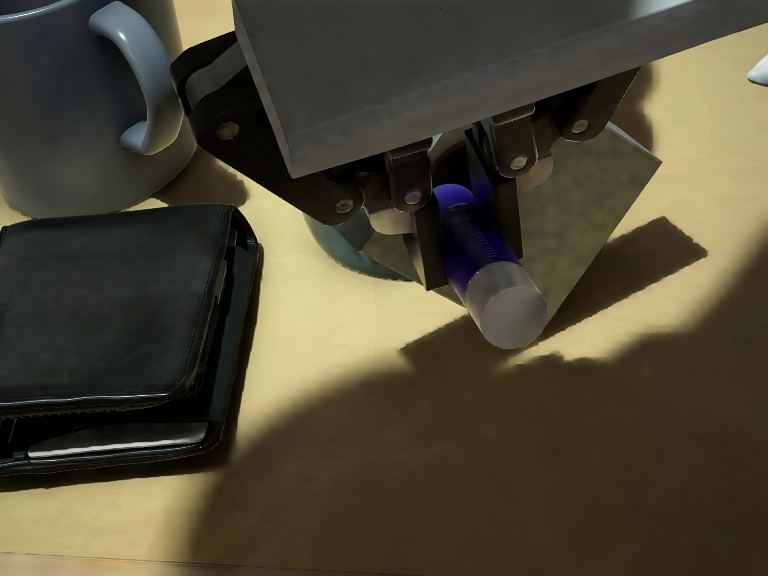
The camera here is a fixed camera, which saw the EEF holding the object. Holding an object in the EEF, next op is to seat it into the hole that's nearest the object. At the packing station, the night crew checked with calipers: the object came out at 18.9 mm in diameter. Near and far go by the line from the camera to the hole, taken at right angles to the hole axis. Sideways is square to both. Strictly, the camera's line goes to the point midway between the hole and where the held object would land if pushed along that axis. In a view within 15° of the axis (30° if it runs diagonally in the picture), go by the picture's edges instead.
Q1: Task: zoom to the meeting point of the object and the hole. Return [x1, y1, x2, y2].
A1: [280, 40, 650, 410]
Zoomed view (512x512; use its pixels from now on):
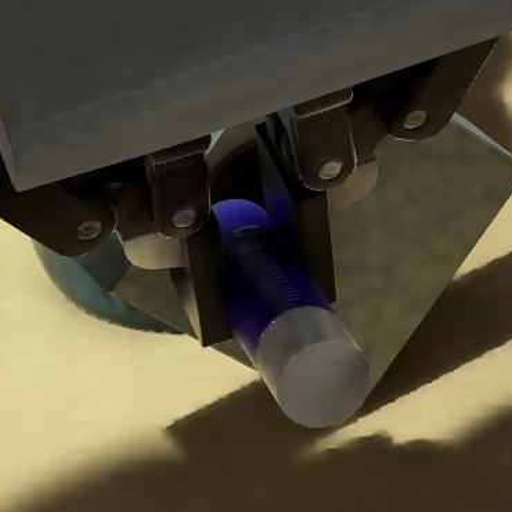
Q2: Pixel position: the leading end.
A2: [230, 240]
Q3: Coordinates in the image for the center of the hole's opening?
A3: [257, 196]
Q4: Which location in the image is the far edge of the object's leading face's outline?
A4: [258, 267]
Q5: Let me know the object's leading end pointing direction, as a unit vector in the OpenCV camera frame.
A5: [-0.25, -0.44, 0.86]
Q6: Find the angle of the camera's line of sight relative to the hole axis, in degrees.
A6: 41°
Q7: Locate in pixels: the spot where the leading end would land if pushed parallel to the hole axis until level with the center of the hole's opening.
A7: [215, 226]
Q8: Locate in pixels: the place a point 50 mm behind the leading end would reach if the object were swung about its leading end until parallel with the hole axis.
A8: [354, 353]
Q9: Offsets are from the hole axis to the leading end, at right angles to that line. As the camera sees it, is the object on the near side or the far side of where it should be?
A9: the near side
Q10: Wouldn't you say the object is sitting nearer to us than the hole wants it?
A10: Yes
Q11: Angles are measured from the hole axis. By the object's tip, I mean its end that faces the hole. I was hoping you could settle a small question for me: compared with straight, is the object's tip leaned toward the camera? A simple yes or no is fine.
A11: No
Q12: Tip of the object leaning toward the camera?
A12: No
